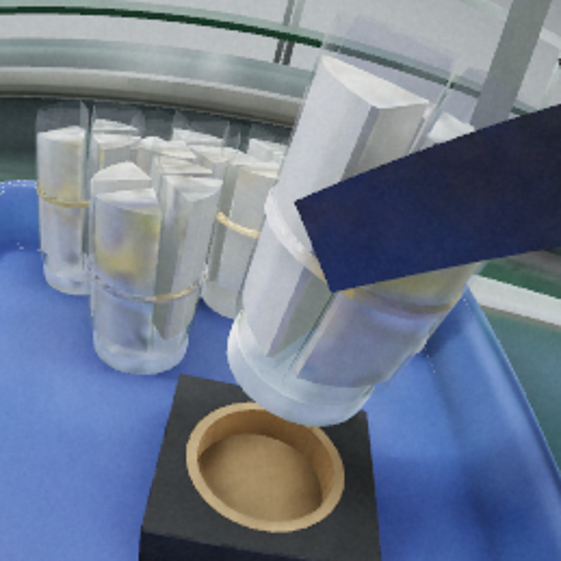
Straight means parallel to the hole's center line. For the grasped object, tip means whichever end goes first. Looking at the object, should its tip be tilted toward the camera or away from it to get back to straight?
toward
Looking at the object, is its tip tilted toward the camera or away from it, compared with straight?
away
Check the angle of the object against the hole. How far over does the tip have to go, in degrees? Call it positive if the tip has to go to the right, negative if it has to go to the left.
+7°
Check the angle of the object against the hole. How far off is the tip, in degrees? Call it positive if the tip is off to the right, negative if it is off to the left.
-7°
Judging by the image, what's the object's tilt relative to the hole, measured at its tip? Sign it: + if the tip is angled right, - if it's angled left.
-7°
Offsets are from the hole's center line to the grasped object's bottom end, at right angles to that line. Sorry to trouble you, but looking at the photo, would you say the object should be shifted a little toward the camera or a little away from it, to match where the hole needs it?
toward
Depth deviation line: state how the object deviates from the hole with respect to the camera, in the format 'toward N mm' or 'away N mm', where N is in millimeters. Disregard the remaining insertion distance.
away 4 mm
